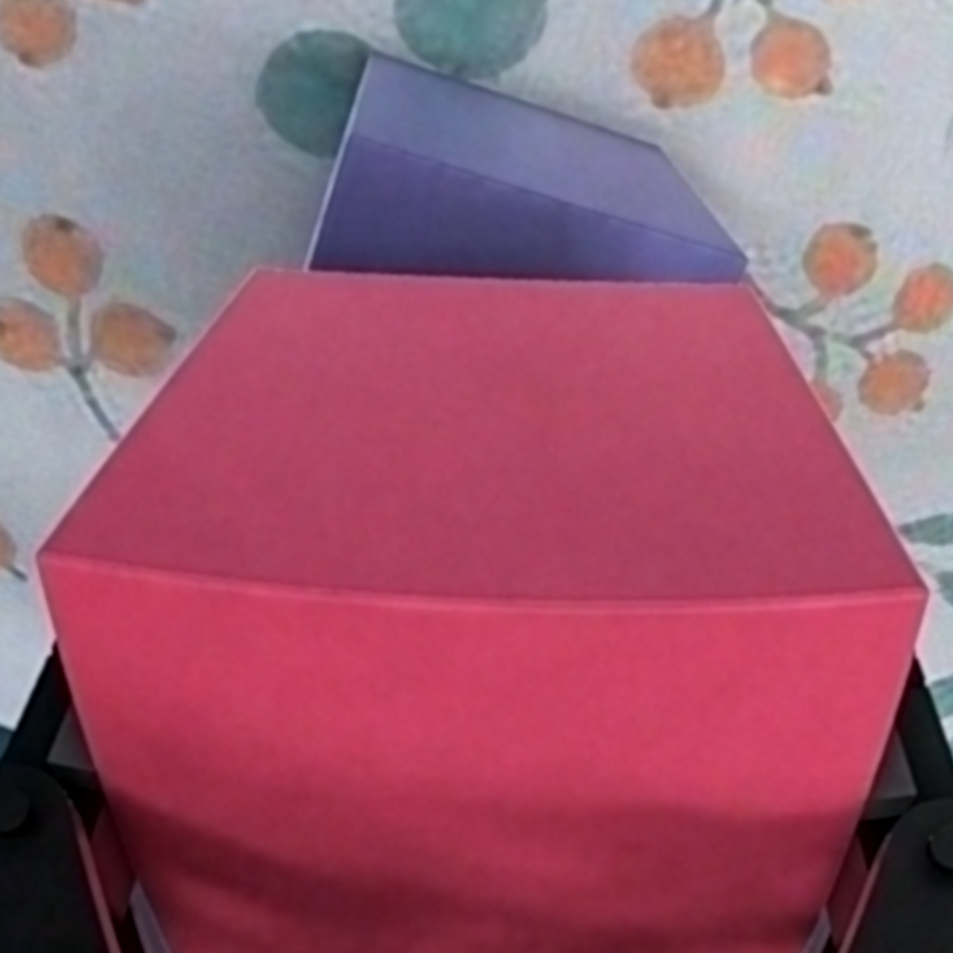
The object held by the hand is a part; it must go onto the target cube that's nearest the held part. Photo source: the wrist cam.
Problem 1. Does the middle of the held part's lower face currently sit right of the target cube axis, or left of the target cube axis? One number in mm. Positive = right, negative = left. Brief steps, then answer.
Leading end at [496, 494], target cube at [489, 383]
Gap along the axis ≈ 27.5 mm
Pushed straight on, it lands at [485, 402]
Its miss has a component of 5.5 px left
Scale that way ≈ 5.75 px/mm
Offset = 5.5 / 5.75 = 1.0 mm
So: -1.0

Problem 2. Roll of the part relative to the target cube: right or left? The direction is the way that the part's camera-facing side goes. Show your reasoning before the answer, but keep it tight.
Across its leading end, its midline runs from [269, 480] to [726, 496]
Matched to the target cube, that would run from [275, 421] to [707, 552]
So it's rolled about 18° left
So: left

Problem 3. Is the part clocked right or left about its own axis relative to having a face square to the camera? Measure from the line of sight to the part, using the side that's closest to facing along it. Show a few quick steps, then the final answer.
Across its leading end, its midline runs from [269, 480] to [726, 496]
Square to the camera, that would run from [269, 474] to [725, 502]
So it's rolled about 2° left
So: left

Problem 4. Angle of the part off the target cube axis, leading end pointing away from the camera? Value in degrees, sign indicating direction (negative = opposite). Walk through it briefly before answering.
Leading end at [496, 494]
50 mm back along its center line: [483, 733]
If it were straight, that would be at [529, 751]
The difference has a component of 20.8 px towards the camera
At about 5.49 px/mm, that's 20.8 / 5.49 = 3.8 mm
Its back end leans asin(3.8 / 50) = 4° that way, so its leading end points away from the camera
So: +4

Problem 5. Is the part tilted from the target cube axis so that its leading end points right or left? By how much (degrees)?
right, 5 deg

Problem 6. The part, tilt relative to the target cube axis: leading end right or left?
right

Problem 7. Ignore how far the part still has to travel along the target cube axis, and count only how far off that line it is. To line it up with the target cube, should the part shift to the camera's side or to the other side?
the camera's side

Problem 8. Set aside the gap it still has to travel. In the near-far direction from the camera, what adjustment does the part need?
Move it nearer the camera.
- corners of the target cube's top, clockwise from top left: [348, 131], [754, 258], [602, 573], [243, 487]
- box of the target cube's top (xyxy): [243, 131, 754, 573]
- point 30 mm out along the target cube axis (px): [501, 483]
